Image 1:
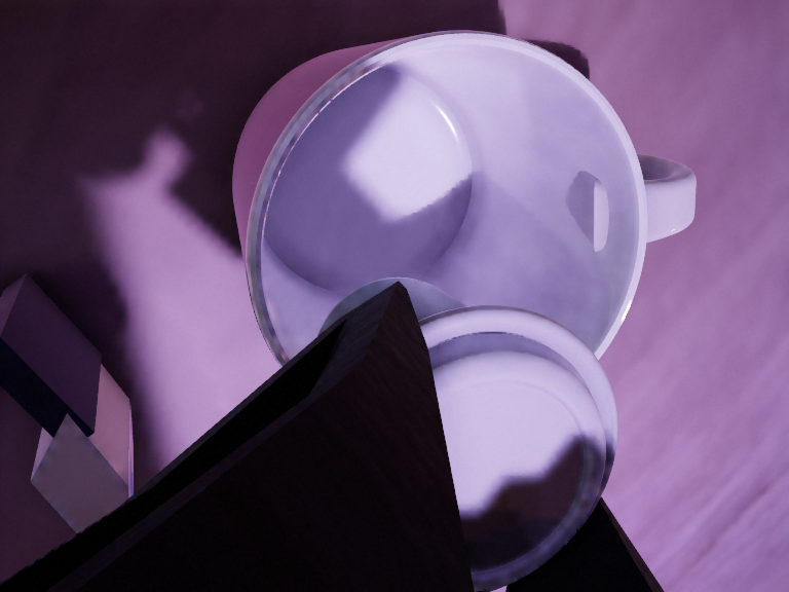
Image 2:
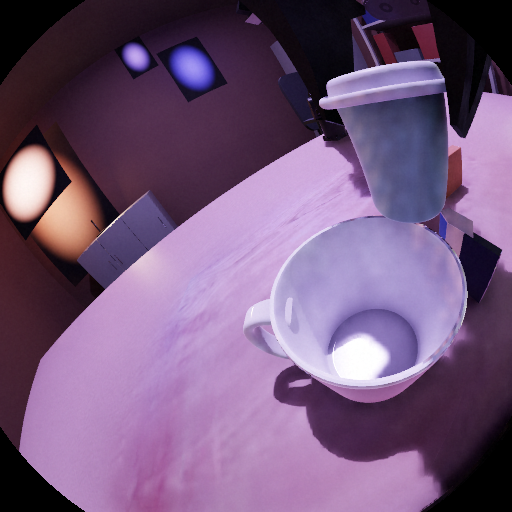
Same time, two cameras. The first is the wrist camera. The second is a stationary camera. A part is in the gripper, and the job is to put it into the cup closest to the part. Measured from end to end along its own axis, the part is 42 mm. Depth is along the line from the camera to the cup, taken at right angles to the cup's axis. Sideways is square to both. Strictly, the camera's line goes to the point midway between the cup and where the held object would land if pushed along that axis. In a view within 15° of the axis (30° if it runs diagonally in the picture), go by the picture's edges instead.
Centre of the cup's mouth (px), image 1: [462, 254]
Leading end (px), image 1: [388, 349]
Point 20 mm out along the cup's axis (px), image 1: [505, 285]
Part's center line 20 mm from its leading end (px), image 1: [428, 402]
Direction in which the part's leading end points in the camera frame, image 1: [-0.28, -0.30, 0.91]
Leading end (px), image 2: [409, 202]
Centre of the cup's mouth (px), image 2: [364, 277]
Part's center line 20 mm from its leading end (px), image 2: [401, 143]
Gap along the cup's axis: 22.2 mm
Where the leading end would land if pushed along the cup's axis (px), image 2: [410, 251]
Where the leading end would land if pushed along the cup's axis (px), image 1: [355, 305]
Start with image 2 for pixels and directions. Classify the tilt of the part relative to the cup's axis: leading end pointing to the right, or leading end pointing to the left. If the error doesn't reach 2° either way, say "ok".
ok
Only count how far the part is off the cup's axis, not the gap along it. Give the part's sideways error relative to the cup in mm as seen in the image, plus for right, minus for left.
+18.9 mm
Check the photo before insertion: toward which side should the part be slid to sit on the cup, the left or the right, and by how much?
The left, 18.9 mm
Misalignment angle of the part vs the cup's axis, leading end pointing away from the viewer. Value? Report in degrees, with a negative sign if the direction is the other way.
0
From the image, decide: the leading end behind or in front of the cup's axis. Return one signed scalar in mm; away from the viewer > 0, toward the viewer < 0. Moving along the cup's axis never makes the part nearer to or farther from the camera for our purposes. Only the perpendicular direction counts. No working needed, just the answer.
11.4
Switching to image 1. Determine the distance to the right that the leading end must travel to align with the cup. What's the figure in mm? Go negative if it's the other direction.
20.6
